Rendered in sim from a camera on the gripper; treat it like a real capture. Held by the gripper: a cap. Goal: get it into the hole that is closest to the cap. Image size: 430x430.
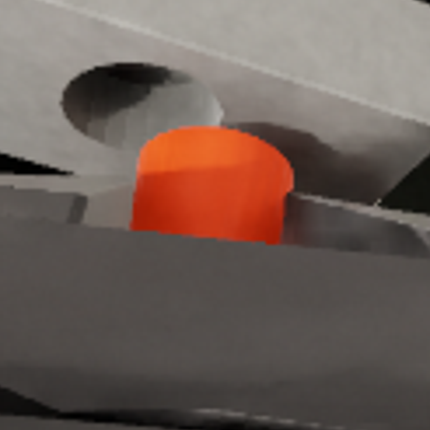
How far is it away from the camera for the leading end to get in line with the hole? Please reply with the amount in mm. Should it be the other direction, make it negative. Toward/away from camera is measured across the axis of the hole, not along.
-3
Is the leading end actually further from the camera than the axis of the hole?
Yes
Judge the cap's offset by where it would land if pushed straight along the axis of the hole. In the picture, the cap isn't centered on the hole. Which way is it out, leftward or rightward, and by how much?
Rightward, 10 mm
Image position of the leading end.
(215, 170)
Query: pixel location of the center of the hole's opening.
(141, 109)
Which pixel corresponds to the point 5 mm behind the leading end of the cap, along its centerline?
(210, 206)
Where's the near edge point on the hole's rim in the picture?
(144, 62)
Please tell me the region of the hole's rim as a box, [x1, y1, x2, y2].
[60, 62, 221, 153]
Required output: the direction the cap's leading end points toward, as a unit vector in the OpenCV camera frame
[0.10, -0.81, 0.57]
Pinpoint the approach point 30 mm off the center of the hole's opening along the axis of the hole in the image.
(111, 338)
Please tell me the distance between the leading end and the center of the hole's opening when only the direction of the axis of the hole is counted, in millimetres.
6
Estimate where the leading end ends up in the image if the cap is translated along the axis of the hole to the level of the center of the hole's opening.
(219, 130)
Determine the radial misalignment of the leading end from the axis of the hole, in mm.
10
